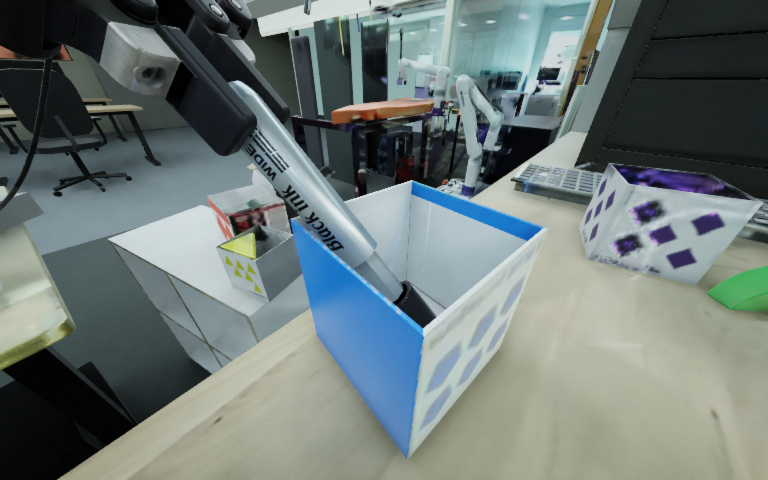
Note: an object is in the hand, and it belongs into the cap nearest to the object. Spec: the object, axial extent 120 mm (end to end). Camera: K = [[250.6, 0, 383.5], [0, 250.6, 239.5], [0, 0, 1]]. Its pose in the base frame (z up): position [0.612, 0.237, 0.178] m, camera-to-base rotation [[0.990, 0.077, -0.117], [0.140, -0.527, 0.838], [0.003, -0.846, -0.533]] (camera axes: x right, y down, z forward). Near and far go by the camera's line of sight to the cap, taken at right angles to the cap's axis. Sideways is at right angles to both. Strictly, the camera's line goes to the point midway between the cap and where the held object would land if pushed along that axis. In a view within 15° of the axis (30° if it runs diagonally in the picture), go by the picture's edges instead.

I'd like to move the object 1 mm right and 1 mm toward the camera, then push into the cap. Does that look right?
Not yet. That move goes the wrong way. Shift the object 1 mm right and 1 mm away from the camera. Then guide it straight in.
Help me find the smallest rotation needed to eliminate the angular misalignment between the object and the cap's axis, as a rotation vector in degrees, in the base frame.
[1, -1, 1]
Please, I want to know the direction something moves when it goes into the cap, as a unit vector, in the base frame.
[0.61, -0.03, -0.79]
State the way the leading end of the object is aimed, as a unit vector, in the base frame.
[0.60, -0.05, -0.80]
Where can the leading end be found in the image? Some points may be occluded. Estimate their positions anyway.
(391, 294)
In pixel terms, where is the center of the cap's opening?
(394, 295)
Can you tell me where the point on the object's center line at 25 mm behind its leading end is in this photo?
(364, 262)
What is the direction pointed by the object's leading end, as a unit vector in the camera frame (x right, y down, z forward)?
[0.58, 0.75, 0.31]
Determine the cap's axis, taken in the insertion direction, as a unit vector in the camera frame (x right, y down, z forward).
[0.60, 0.73, 0.32]
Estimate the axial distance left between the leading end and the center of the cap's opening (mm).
2
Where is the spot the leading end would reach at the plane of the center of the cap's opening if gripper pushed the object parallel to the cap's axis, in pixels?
(394, 297)
